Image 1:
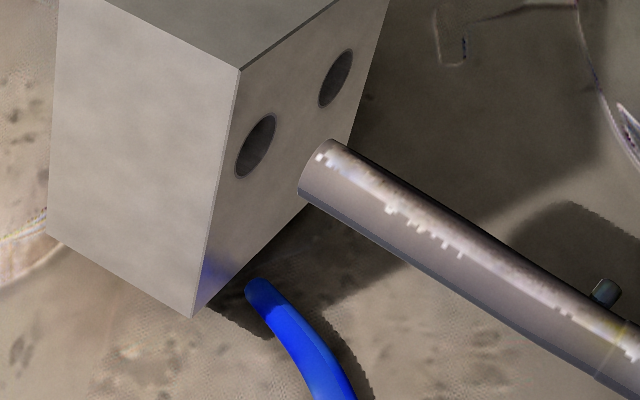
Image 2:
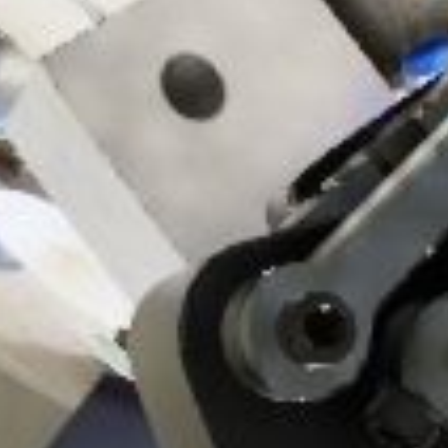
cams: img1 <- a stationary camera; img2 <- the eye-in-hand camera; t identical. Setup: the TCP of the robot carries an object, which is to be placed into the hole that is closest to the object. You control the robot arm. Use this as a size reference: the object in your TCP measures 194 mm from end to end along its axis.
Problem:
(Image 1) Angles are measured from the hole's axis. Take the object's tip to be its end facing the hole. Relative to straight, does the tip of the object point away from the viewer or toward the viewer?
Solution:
toward

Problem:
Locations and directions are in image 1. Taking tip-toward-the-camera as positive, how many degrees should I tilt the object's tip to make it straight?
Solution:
-2 degrees

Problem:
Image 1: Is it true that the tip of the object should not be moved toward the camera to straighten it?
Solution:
Yes

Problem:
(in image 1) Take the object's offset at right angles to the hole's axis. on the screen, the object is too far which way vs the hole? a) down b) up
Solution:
b

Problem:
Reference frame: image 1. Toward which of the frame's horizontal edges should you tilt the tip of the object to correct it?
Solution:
Toward the bottom edge

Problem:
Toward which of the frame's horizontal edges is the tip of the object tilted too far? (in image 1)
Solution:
Toward the top edge

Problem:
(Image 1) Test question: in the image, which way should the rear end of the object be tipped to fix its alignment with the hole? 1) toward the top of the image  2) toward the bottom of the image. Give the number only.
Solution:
1
